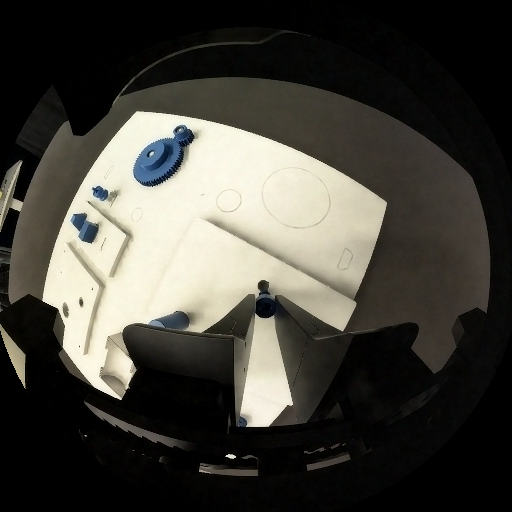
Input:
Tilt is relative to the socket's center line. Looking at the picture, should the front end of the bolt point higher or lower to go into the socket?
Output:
lower

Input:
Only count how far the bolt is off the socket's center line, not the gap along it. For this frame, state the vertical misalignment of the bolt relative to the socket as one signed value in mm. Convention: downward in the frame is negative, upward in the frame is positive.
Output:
-6.6 mm

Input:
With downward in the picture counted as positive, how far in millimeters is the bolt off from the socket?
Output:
+6.6 mm
